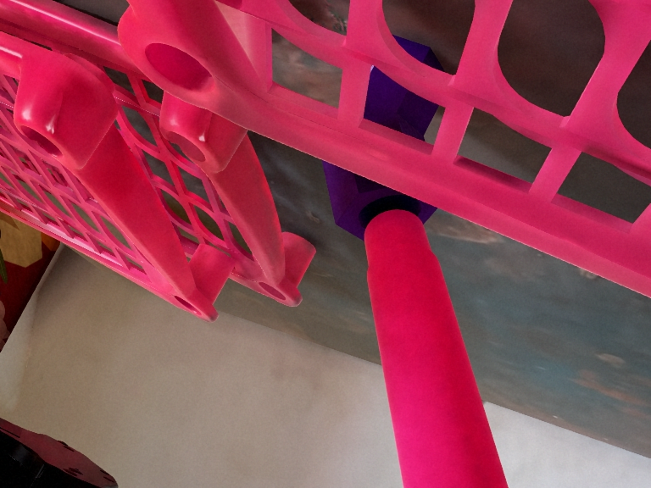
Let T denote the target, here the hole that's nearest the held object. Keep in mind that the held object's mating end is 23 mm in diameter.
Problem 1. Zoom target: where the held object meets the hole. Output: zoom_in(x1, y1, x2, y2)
zoom_in(250, 130, 590, 470)
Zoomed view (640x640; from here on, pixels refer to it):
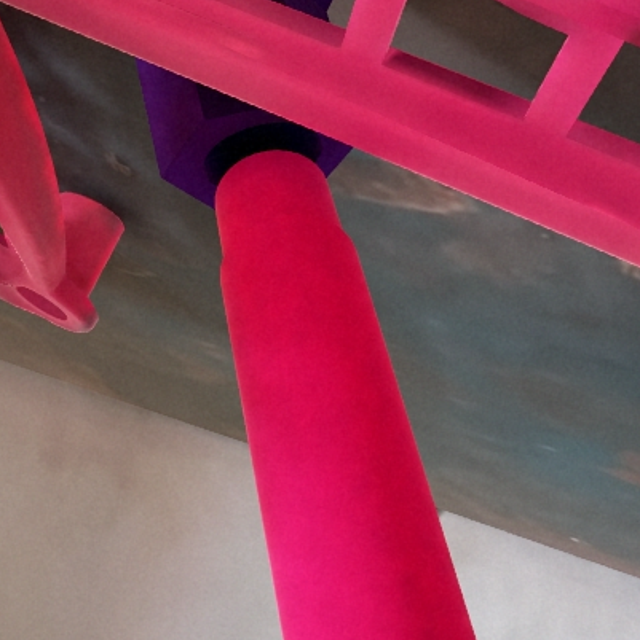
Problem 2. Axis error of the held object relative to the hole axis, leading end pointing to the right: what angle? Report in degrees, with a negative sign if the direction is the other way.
0.5
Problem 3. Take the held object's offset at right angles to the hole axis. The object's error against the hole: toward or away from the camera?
Away
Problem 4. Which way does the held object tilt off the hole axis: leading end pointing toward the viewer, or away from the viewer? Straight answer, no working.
Away
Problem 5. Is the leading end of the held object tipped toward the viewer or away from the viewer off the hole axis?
Away
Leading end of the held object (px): [271, 196]
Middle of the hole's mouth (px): [262, 158]
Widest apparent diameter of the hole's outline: 122 px
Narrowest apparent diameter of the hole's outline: 64 px
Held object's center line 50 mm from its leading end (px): [310, 360]
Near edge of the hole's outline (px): [254, 126]
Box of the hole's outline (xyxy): [203, 122, 321, 191]
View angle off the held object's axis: 35.5°
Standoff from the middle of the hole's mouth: 7.2 mm
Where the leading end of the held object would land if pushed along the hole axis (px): [263, 166]
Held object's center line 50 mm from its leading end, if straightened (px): [330, 425]
